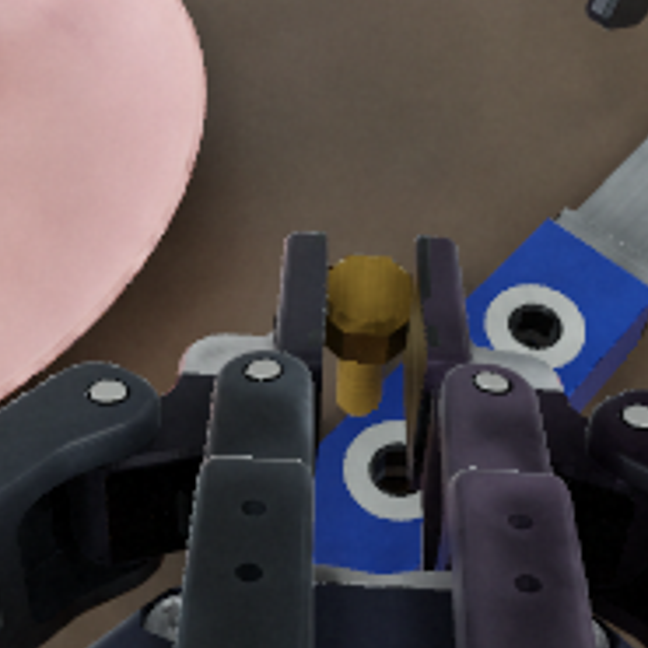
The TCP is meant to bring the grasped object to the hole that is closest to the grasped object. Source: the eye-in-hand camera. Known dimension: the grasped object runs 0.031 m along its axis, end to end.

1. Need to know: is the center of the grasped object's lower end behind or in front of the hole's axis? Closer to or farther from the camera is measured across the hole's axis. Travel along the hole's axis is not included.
Behind
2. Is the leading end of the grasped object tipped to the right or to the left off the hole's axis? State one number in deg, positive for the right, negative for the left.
-1
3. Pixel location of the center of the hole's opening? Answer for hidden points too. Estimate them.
(398, 469)
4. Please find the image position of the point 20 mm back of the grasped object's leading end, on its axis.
(364, 331)
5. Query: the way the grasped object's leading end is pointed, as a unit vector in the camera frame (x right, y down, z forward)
[-0.04, 0.61, 0.79]
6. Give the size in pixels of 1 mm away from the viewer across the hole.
4.7
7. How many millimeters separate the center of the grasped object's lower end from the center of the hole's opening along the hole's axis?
19 mm
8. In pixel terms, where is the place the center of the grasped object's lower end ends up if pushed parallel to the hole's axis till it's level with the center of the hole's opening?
(354, 453)
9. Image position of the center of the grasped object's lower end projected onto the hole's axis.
(406, 419)
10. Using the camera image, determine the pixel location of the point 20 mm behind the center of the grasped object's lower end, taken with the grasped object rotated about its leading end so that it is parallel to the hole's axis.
(362, 340)
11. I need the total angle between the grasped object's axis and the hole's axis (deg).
5°
